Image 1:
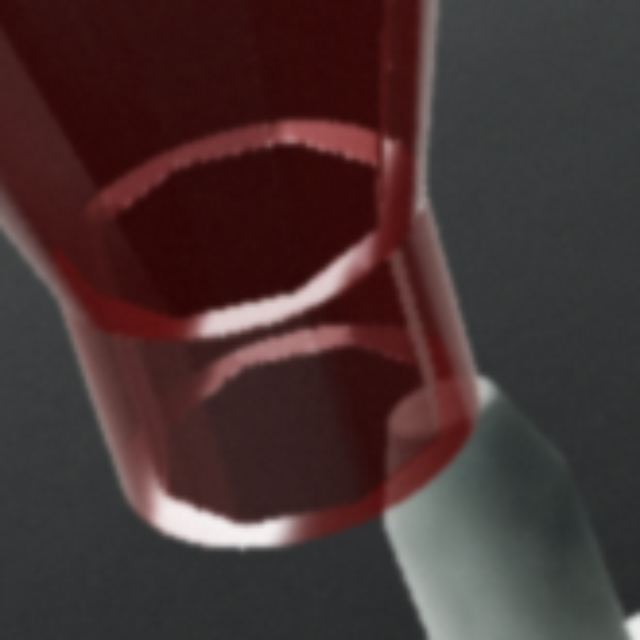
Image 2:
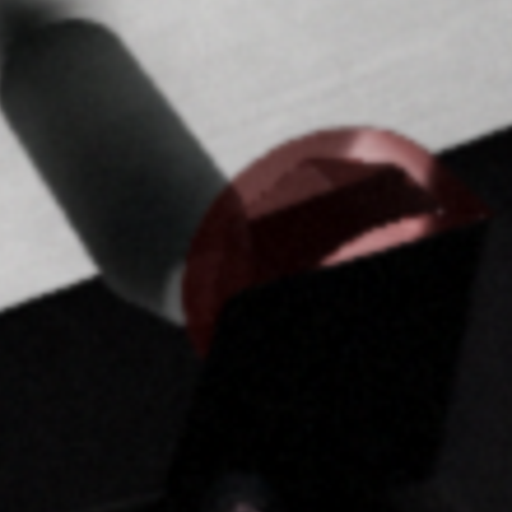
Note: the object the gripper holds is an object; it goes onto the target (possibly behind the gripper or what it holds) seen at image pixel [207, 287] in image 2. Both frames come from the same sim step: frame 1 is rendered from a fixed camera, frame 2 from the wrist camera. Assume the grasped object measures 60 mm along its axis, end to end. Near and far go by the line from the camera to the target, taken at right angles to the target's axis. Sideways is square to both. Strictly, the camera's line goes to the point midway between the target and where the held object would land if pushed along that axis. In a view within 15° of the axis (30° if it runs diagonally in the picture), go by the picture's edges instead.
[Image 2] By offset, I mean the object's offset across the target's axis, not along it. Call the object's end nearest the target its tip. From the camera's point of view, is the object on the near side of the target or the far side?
The far side.

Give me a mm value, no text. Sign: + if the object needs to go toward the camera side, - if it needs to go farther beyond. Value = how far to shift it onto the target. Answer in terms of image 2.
4

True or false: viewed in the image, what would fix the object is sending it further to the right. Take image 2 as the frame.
False

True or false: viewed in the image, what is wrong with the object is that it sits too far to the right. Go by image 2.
True

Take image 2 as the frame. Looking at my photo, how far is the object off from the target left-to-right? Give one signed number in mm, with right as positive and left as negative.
+9 mm

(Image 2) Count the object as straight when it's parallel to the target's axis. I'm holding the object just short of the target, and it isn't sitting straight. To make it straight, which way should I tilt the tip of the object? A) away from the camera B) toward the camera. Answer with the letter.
B

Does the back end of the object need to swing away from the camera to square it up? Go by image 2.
Yes
